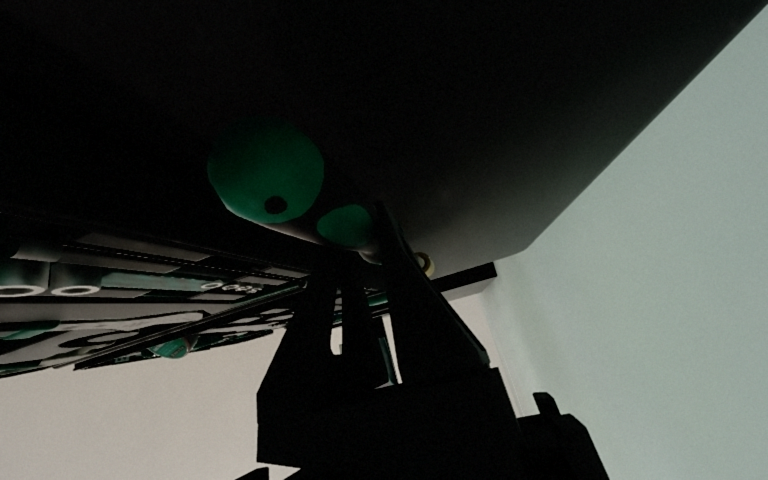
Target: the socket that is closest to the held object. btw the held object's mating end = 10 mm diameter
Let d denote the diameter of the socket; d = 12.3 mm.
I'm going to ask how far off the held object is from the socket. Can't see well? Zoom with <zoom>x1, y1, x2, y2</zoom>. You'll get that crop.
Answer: <zoom>370, 210, 470, 310</zoom>
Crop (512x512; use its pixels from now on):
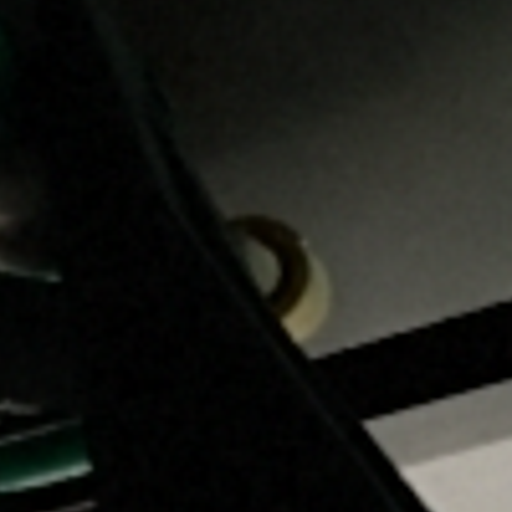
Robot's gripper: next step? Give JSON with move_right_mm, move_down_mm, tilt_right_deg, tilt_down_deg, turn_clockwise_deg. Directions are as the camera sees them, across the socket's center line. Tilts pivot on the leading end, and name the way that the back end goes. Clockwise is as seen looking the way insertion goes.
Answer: {"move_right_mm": -1.1, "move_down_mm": -1.2, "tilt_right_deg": 2, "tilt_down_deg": -1, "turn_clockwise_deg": 0}
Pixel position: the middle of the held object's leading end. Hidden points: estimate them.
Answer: (251, 272)
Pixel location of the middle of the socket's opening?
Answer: (251, 271)
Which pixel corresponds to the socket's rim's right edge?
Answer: (286, 270)
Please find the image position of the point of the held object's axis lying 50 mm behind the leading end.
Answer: (181, 230)
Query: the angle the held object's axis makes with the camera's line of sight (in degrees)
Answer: 13.4°
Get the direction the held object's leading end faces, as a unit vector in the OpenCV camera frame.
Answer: [0.32, 0.20, 0.93]
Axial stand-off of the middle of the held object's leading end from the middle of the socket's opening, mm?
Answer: Hard to tell from nearly end-on: probably 0 to 26 mm. A look from the side would help.
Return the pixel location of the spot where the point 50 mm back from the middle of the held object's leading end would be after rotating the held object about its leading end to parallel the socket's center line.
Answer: (194, 224)
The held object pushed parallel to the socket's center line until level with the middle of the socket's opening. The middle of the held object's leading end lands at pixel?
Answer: (258, 278)
